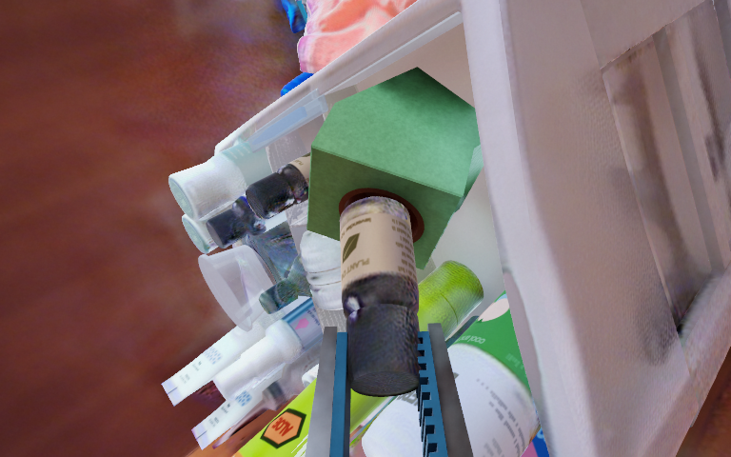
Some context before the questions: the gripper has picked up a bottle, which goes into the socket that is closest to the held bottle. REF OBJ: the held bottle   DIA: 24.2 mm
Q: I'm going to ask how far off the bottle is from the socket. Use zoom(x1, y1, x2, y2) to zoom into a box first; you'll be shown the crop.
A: zoom(160, 77, 540, 457)
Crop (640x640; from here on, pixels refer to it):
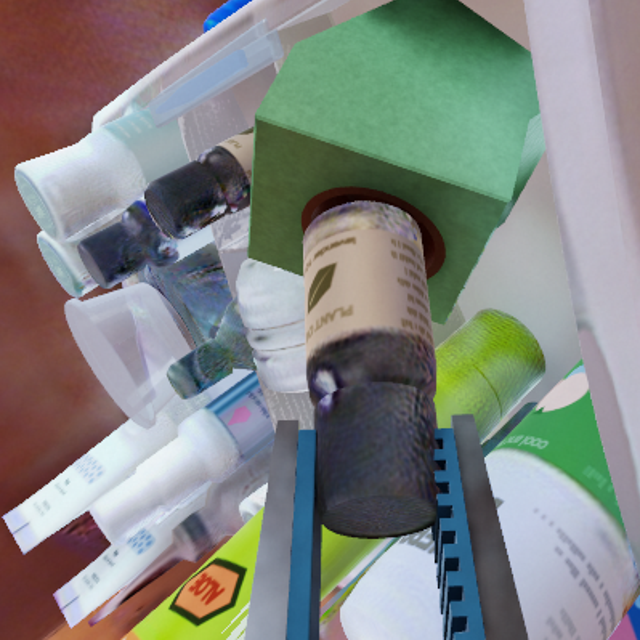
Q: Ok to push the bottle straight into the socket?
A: Not yet. Tilt the bottle's tail end 18 deg left and 7 deg to the far side, pivoting on its leading end. Move the bottle 2 mm right and 8 mm to the far side. Then guide it straight in.
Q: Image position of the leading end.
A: [361, 237]
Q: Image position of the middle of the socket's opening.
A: [371, 239]
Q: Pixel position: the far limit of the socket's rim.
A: [358, 273]
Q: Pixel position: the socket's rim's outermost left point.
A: [311, 217]
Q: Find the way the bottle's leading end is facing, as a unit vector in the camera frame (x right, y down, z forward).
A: [-0.04, -0.77, 0.64]
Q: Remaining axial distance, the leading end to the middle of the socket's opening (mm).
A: 6 mm
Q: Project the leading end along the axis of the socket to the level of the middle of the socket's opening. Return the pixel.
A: [370, 214]
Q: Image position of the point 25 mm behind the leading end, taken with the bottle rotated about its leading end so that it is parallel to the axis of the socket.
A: [323, 337]
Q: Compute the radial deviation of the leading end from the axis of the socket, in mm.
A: 8 mm
